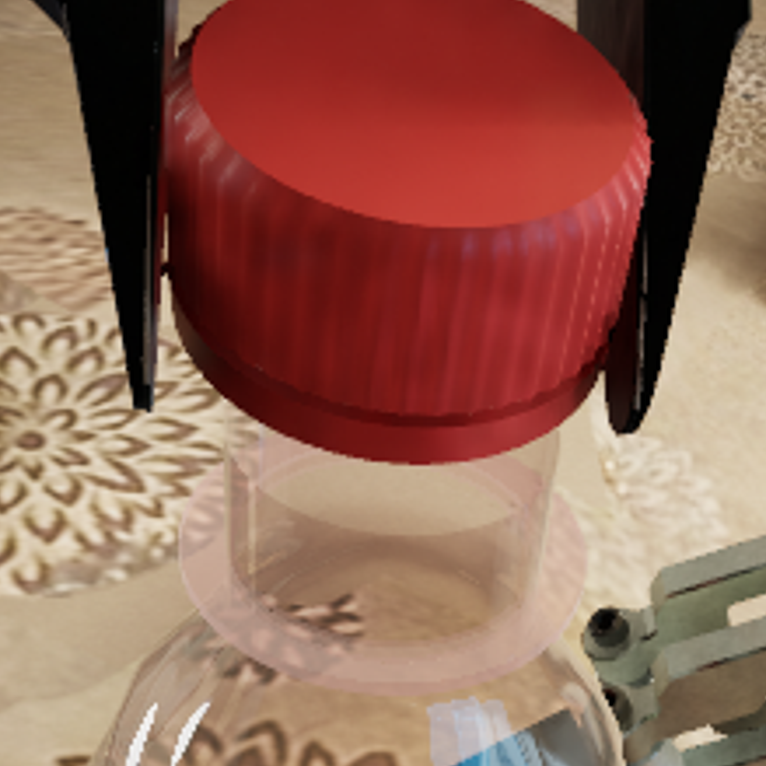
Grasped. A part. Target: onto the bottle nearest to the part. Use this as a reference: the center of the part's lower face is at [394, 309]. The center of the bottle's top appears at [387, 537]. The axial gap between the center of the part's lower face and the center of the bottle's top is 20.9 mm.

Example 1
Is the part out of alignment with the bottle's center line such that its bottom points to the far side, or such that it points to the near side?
far side
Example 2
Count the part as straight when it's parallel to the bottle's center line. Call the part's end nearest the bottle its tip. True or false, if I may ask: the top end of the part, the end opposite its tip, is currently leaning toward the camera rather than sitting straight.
True
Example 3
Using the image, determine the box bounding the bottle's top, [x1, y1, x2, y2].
[179, 417, 585, 678]
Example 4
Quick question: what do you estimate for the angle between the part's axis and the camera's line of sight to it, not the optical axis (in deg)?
50.3°
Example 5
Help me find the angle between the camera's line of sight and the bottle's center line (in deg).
50.4°
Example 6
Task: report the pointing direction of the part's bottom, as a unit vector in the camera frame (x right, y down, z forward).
[-0.19, 0.59, 0.79]
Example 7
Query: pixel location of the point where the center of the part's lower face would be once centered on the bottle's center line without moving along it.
[406, 309]
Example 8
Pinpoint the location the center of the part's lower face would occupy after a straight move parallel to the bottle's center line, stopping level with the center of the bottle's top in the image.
[377, 537]
